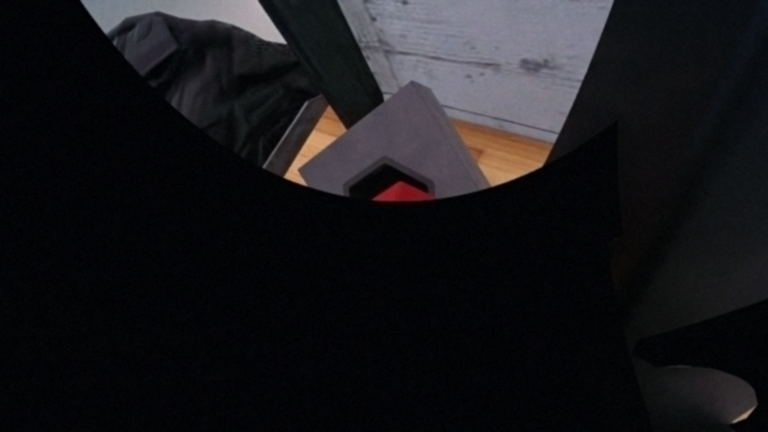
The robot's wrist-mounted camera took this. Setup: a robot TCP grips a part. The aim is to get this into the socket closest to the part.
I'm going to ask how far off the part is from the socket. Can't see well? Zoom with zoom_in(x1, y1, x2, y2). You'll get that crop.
zoom_in(320, 100, 540, 320)
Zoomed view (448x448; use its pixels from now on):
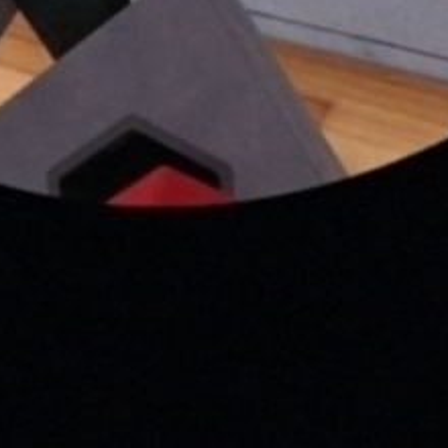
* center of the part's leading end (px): x=171, y=261
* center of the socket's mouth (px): x=139, y=224
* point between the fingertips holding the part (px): x=158, y=275
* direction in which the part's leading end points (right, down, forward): [0.09, -0.29, 0.95]
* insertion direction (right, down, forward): [0.32, -0.24, 0.91]
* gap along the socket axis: 16.6 mm
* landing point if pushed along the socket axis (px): x=190, y=242
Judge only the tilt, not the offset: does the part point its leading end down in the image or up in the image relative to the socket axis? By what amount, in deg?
up, 2 degrees
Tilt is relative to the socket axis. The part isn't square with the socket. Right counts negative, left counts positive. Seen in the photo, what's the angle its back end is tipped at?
-13°
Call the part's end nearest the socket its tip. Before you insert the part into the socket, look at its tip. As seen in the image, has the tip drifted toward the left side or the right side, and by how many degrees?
The left side, 13 degrees
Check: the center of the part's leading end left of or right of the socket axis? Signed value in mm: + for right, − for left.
12.6
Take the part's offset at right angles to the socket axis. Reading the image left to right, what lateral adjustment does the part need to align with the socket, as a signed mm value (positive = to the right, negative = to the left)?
-12.6 mm
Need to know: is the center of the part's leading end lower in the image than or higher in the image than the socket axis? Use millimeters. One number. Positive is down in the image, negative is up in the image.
3.3
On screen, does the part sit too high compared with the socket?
No
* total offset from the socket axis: 13.0 mm
